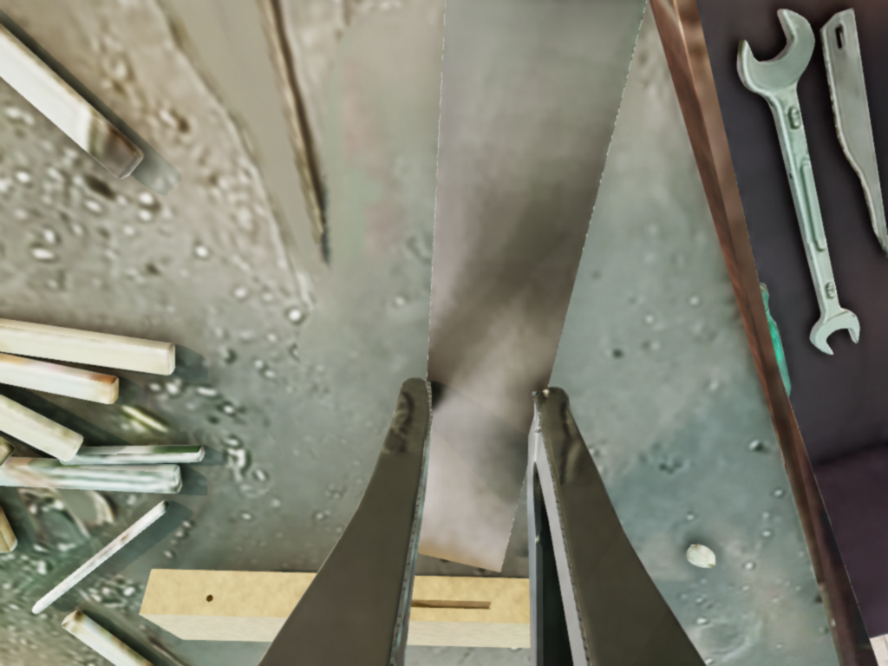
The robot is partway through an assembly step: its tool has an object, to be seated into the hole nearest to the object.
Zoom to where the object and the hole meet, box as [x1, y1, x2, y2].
[330, 280, 700, 650]
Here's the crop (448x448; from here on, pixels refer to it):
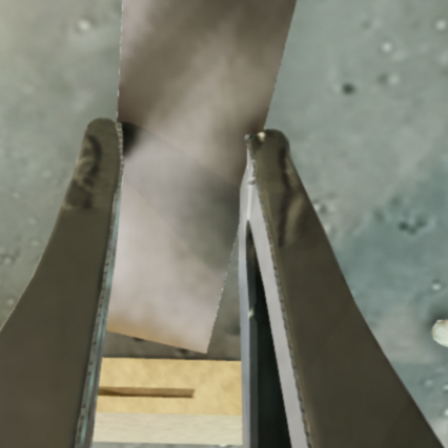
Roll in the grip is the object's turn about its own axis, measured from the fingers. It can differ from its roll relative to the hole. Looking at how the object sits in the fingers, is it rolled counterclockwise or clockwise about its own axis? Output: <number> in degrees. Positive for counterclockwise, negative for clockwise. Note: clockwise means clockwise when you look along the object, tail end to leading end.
-9.5
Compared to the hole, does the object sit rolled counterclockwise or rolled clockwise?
Clockwise
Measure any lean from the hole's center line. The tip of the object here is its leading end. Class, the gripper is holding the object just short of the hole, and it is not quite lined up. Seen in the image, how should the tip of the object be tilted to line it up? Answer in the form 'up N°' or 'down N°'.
up 10.2°
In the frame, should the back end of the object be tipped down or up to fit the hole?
down
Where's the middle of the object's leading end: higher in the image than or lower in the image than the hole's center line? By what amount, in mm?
9.2 mm higher
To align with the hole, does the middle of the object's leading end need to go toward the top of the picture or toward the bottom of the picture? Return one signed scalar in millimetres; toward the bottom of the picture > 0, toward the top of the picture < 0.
9.2
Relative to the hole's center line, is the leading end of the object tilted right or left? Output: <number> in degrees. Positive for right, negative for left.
-1.4
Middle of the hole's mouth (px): [143, 392]
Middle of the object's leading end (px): [156, 339]
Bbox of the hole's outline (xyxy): [91, 386, 195, 398]
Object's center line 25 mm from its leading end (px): [164, 283]
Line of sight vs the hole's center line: 12.1°
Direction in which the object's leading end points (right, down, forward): [-0.05, 0.71, 0.70]
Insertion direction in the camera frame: [-0.03, 0.57, 0.82]
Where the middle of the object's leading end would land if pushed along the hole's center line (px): [154, 350]
